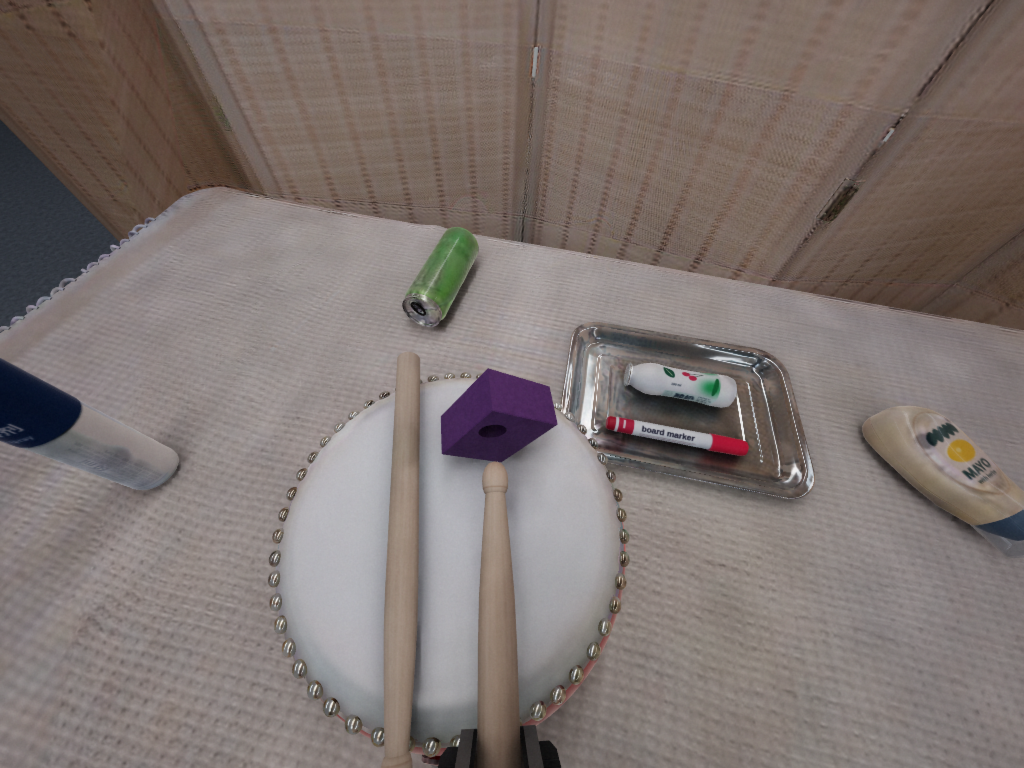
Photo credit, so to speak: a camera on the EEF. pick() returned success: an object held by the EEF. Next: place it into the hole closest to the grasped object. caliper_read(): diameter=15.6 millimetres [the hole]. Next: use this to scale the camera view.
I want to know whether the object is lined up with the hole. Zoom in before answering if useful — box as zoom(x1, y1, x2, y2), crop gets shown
zoom(370, 370, 570, 570)
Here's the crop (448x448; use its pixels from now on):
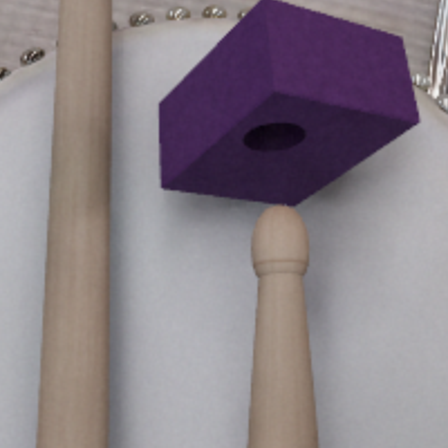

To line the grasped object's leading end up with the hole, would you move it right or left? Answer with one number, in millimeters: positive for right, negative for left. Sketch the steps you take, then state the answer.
Leading end at (279, 205), hole at (274, 137)
Gap along the axis ≈ 16.7 mm
Pushed straight in, it lands at (272, 142)
Its miss has a component of 2.1 px left
Scale that way ≈ 4.05 px/mm
Offset = 2.1 / 4.05 = 0.5 mm
Final answer: 0.5

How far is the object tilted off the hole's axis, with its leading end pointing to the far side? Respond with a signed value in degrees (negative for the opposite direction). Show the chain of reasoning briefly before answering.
If it were straight, the object would be seen about 69° from end-on
It's seen about 75° from end-on
Its rear end leans 75 - 69 = 6° to the far side, so its leading end points to the near side
Final answer: -6

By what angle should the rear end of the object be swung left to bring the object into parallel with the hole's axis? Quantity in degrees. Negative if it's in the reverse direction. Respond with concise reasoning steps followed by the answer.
Leading end at (279, 205)
30 mm back along its center line: (281, 339)
If it were straight, that would be at (293, 336)
The difference has a component of 12.2 px left
At about 4.57 px/mm, that's 12.2 / 4.57 = 2.7 mm
Its rear end leans asin(2.7 / 30) = 5° that way, so its leading end points right
Final answer: -5

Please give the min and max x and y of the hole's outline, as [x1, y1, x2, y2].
[242, 122, 305, 151]

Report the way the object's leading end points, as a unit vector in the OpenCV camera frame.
[-0.04, -0.89, 0.45]
